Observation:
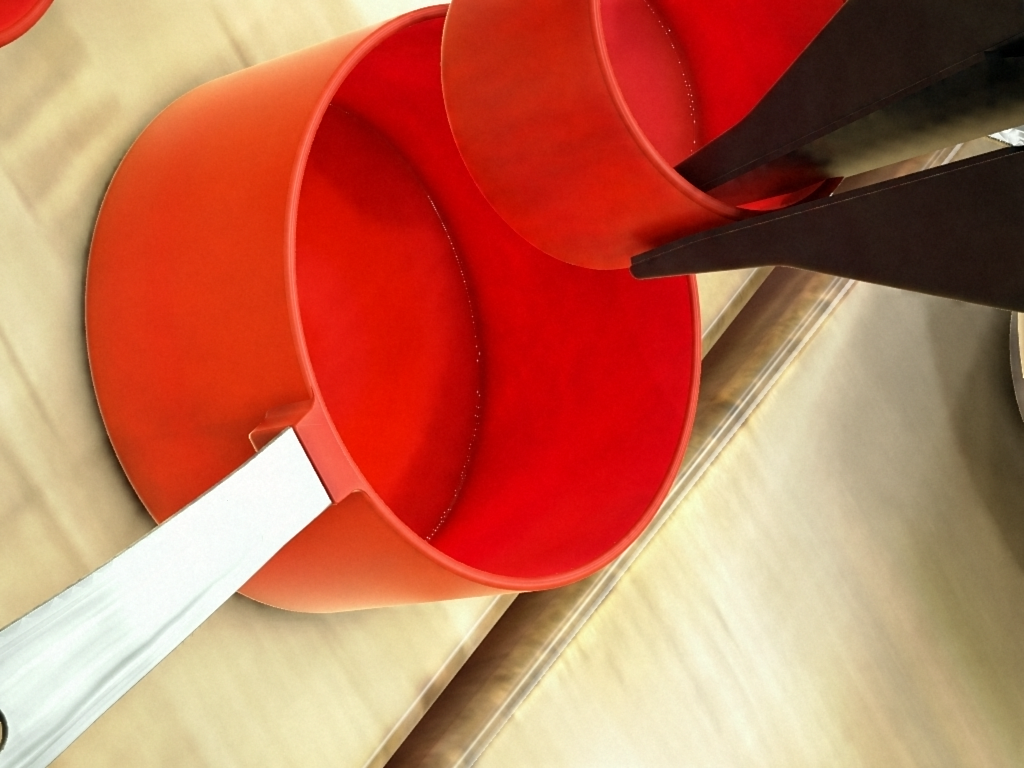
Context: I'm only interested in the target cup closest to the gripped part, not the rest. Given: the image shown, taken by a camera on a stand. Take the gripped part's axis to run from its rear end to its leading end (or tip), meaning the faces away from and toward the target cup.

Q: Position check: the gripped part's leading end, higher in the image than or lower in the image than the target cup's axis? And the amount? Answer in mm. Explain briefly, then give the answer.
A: Leading end at [567, 102], target cup at [506, 294]
Gap along the axis ≈ 17.3 mm
Pushed straight in, it lands at [482, 125]
Its miss has a component of 169.6 px toward the top of the picture
Scale that way ≈ 6.78 px/mm
Offset = 169.6 / 6.78 = 25.0 mm
=> Higher, 25.0 mm

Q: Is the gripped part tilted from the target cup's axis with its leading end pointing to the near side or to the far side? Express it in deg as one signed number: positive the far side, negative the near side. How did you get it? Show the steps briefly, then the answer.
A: If it were straight, the gripped part would be seen about 49° from end-on
It's seen about 45° from end-on
Its rear end leans 49 - 45 = 4° to the near side, so its leading end points to the far side
=> 4

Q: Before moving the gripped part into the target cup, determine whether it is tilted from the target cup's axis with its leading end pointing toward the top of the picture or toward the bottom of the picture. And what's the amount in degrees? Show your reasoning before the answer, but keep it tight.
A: Leading end at [567, 102]
30 mm back along its center line: [710, 46]
If it were straight, that would be at [725, 58]
The difference has a component of 14.4 px toward the top of the picture
At about 7.25 px/mm, that's 14.4 / 7.25 = 2.0 mm
Its rear end leans asin(2.0 / 30) = 4° that way, so its leading end points toward the bottom of the picture
=> Down, 4°
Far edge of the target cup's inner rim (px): [682, 245]
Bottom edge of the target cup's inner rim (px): [576, 570]
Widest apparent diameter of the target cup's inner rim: 565 px
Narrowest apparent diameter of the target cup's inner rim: 384 px
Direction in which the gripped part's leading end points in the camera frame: [-0.64, 0.19, 0.74]
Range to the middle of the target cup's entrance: 50.7 cm
